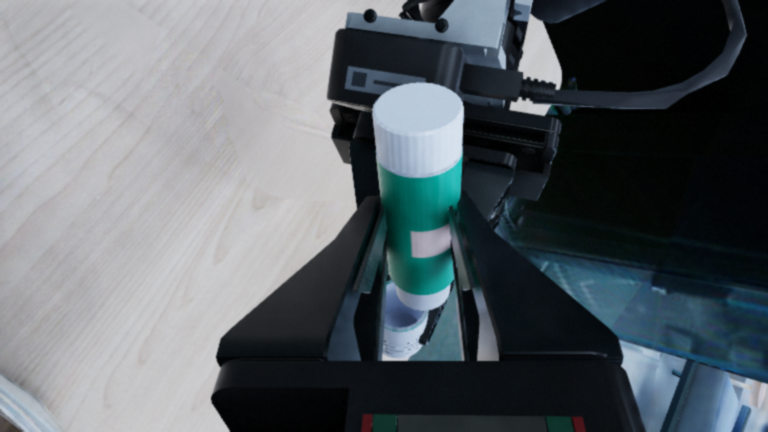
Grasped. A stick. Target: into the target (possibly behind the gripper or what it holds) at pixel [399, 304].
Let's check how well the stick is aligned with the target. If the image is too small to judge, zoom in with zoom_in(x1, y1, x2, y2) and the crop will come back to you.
zoom_in(280, 130, 540, 390)
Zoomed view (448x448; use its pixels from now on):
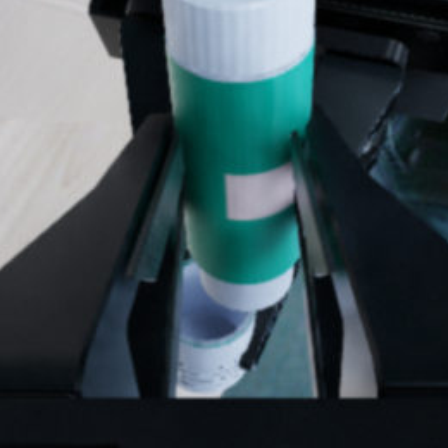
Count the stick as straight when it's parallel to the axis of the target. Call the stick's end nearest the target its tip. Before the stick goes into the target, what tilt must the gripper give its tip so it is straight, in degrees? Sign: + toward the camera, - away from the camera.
-6°
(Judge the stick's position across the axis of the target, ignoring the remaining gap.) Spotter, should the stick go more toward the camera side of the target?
No
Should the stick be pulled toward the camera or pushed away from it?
pushed
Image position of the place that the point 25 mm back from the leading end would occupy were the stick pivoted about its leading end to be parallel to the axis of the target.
(253, 207)
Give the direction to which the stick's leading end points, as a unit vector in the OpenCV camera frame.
[0.07, 0.69, 0.72]
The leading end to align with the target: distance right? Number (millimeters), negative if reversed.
-9
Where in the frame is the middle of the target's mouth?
(205, 300)
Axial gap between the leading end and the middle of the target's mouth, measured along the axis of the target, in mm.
26 mm
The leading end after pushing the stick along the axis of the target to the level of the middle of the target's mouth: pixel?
(240, 325)
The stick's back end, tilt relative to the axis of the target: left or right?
left
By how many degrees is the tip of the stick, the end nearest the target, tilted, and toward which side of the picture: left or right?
4° to the right
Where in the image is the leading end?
(246, 271)
